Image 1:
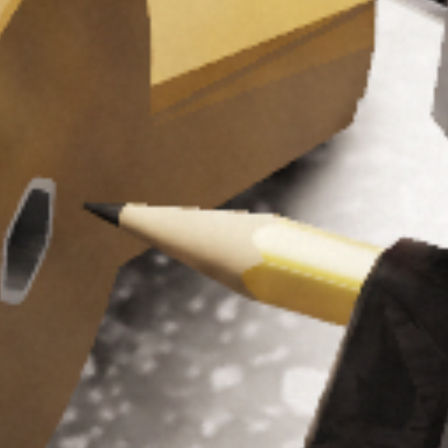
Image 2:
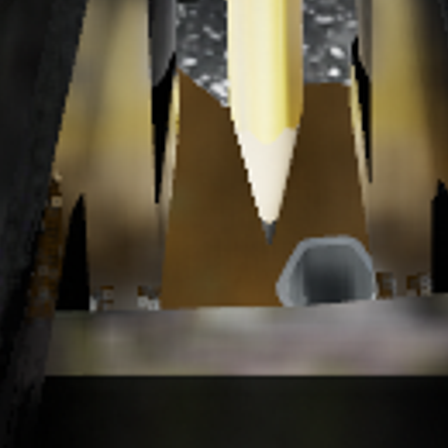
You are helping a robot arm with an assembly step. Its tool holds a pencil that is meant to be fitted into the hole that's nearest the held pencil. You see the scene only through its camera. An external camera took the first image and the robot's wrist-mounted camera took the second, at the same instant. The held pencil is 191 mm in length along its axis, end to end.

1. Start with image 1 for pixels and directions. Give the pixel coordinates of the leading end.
(83, 204)
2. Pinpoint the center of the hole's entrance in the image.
(27, 240)
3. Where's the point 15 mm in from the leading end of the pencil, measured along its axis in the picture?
(258, 256)
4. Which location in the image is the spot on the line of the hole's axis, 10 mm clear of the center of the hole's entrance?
(145, 273)
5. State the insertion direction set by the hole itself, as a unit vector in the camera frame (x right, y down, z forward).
[-0.91, -0.25, 0.34]
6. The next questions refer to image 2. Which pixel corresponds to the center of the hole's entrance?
(330, 285)
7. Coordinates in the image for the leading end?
(270, 242)
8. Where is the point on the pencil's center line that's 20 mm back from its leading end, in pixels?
(265, 72)
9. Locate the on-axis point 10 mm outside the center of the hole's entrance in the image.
(327, 199)
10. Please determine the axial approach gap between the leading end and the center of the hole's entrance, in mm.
1.8 mm
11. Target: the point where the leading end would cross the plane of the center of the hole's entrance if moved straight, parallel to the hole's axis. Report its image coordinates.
(270, 257)
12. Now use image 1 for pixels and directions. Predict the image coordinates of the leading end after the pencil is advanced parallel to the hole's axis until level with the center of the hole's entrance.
(62, 198)
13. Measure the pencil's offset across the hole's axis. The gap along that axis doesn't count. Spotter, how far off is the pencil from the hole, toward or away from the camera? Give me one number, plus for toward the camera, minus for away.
-5.7 mm
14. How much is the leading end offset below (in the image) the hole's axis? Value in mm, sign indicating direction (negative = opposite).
-3.9
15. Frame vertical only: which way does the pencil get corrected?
Toward the bottom
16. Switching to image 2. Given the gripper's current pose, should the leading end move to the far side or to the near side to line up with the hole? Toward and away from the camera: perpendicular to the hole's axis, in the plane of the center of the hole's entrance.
Near side
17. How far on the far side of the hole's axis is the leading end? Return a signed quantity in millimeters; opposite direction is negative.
+3.3
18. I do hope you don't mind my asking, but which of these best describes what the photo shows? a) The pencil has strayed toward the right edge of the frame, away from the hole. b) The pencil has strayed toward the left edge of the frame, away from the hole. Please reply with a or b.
b
